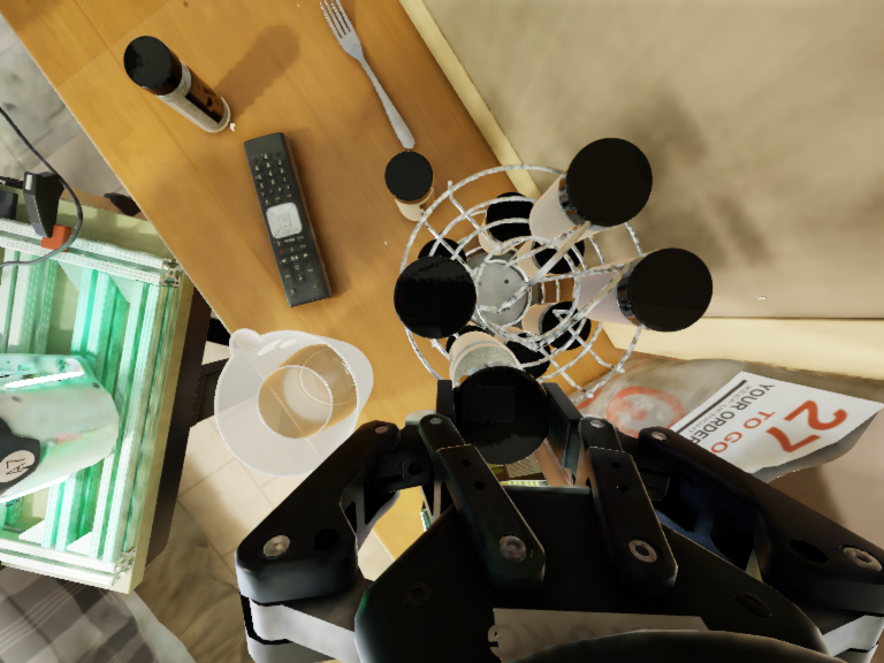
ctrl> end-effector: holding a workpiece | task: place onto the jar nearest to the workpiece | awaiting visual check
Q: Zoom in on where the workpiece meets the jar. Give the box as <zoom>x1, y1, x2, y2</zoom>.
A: <zoom>390, 270, 580, 460</zoom>
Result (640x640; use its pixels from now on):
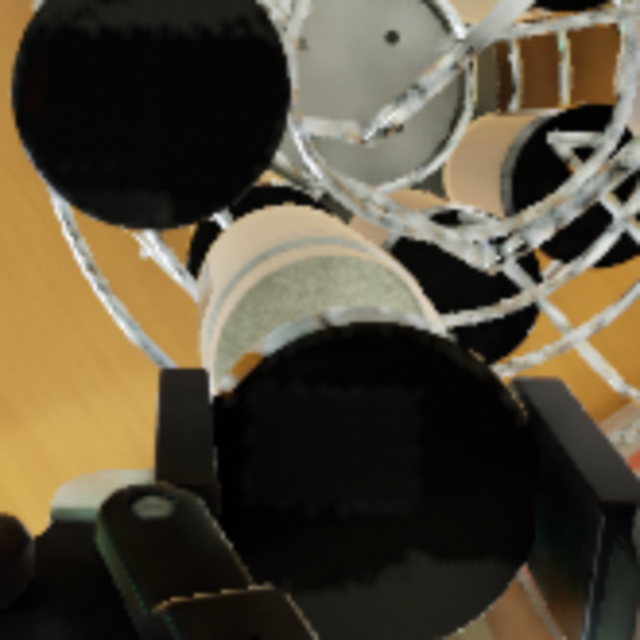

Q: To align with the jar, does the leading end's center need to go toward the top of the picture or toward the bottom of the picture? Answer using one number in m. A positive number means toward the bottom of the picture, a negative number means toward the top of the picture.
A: -0.006

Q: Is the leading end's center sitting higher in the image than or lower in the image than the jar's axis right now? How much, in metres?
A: Lower, 0.006 m

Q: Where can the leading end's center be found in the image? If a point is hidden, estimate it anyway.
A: (358, 463)

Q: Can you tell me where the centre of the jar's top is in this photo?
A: (322, 356)

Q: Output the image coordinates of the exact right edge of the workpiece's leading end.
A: (518, 464)

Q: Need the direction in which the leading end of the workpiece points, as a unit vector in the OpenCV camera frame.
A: [0.02, -0.08, 1.00]

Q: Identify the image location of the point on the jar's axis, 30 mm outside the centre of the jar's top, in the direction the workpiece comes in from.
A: (344, 398)

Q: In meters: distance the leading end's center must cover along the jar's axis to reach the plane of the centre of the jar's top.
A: Unclear from nearly end-on: roughly 0.026 to 0.048 m. A look from the side would help.

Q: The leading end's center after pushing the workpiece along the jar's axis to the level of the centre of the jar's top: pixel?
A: (324, 391)
